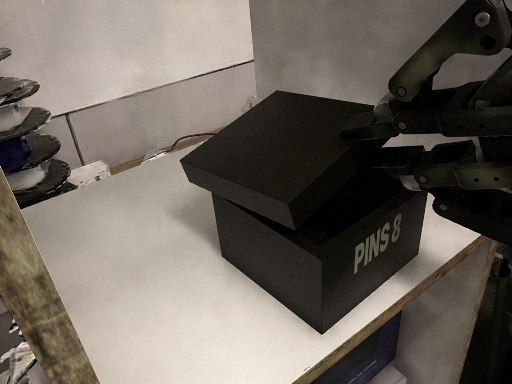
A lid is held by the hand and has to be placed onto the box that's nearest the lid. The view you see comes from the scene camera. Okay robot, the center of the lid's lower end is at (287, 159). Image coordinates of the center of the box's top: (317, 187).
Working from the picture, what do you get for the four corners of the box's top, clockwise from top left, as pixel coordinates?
(209, 190), (313, 139), (430, 184), (322, 261)

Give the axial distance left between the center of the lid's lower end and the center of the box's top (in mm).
13.0 mm

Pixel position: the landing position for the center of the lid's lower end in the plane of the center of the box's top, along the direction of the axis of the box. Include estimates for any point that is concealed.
(288, 175)

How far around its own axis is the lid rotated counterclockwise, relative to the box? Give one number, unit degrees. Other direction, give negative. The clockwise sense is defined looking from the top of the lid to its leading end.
4

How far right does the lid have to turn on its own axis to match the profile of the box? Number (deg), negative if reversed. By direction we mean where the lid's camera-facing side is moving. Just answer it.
-4

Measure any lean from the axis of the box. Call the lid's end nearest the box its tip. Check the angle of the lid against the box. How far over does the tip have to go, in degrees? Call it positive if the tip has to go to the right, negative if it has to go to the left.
-10°

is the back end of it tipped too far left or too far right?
left

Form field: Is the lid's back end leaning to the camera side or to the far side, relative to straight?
The back end leans 6° to the camera side.

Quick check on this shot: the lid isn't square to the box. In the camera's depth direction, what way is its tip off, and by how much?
Away from the camera, 6°

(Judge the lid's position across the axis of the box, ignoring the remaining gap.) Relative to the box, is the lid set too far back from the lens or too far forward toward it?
Too far back from the lens, 16.0 mm.

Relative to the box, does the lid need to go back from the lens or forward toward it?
Forward toward the lens, 16.0 mm.

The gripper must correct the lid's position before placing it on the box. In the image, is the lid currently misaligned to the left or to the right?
To the left

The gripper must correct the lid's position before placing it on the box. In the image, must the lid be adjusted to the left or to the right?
To the right
